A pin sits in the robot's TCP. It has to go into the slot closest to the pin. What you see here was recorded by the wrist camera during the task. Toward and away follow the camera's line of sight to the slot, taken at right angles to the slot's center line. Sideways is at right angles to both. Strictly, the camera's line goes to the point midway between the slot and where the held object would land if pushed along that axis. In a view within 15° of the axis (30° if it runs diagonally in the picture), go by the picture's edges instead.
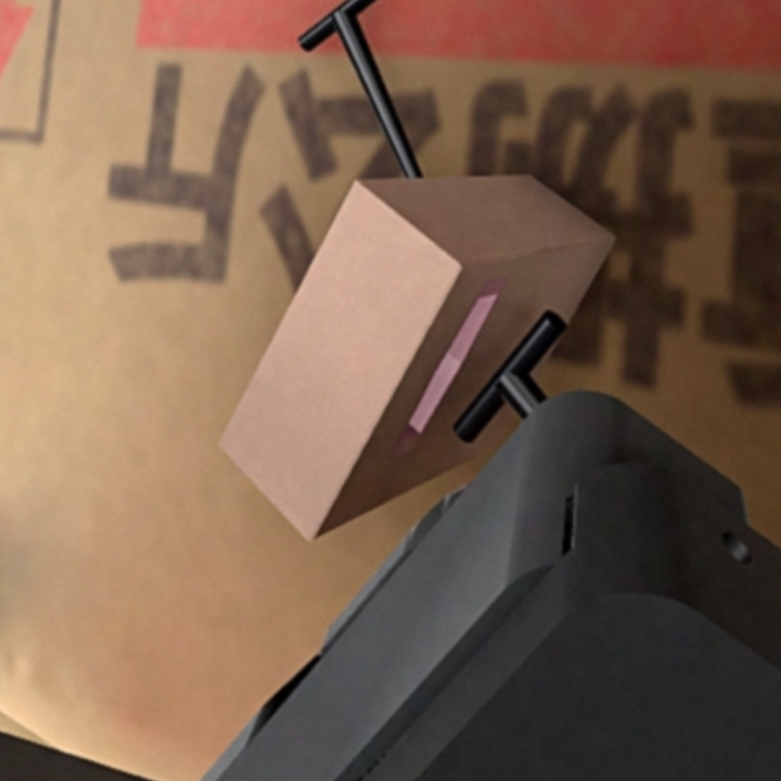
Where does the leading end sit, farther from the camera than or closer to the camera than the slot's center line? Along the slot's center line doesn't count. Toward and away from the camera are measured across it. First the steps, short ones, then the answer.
Leading end at x=500, y=366, slot at x=448, y=368
Gap along the axis ≈ 6.0 mm
Pushed straight in, it lands at x=476, y=346
Its miss has a component of 7.9 px farther from the camera
Scale that way ≈ 1.92 px/mm
Offset = 7.9 / 1.92 = 4.1 mm
=> farther

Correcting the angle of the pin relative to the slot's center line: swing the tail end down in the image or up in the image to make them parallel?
up
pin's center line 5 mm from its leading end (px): x=518, y=388
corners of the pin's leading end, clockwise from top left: x=540, y=310, x=553, y=308, x=463, y=419, x=449, y=424
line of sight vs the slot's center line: 70°
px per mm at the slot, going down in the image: 6.0
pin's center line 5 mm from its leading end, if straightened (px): x=521, y=384
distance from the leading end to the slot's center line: 7.2 mm
